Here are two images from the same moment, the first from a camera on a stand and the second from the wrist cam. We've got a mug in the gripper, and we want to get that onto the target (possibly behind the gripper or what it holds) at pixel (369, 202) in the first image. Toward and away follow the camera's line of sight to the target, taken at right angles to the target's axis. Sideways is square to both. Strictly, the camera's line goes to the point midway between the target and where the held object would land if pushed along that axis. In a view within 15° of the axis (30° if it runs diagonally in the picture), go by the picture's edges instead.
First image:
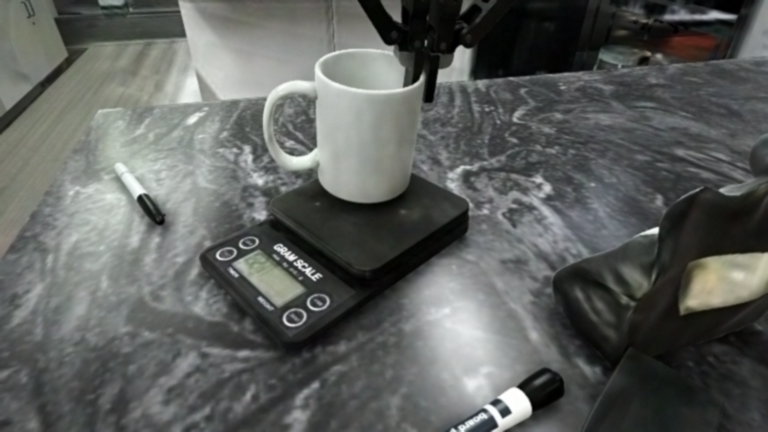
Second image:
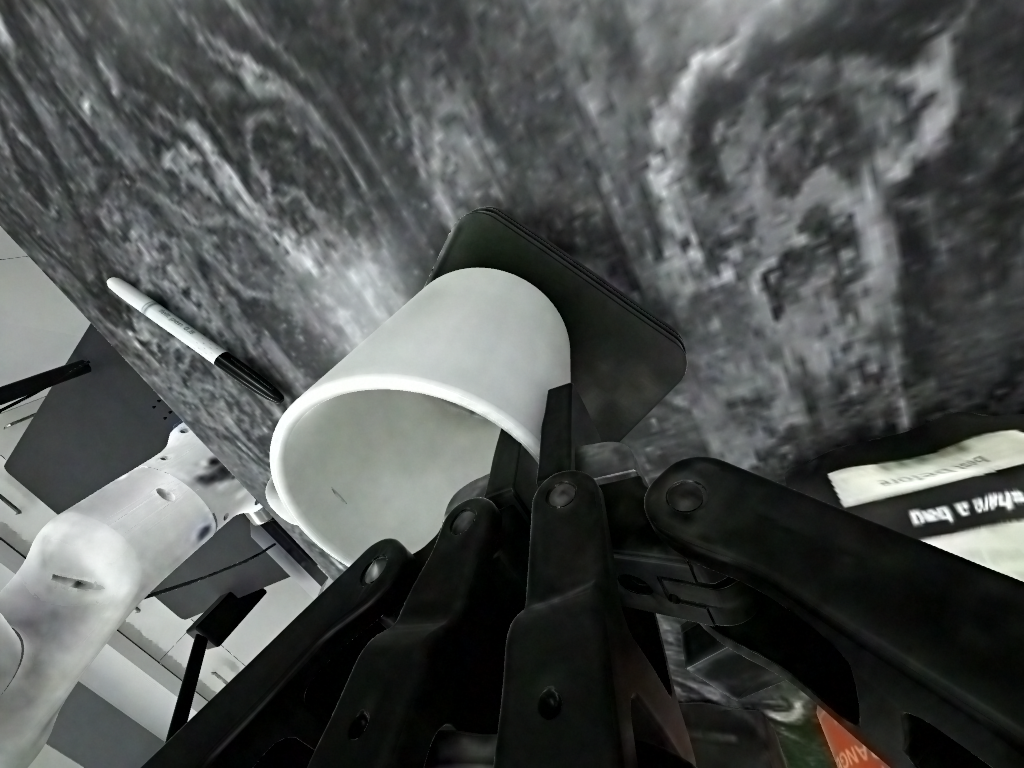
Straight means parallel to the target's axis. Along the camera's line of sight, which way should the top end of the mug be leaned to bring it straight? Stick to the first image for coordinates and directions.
Away from the camera

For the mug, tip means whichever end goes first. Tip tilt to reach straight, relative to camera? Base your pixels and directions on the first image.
4.6° toward the camera.

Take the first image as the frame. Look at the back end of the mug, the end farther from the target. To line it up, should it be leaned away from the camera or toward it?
Away

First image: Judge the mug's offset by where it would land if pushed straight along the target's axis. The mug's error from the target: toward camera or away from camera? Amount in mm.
Away from camera, 24.5 mm.

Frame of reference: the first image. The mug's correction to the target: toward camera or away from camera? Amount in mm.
Toward camera, 24.5 mm.

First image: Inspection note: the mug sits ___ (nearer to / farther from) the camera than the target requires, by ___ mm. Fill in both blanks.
Farther from, 24.5 mm

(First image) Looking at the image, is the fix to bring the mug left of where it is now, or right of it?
The fix is to bring it right.

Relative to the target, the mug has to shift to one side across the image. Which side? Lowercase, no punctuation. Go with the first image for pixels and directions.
right

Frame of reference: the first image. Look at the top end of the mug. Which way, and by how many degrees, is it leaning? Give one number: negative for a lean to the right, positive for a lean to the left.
-4.0°
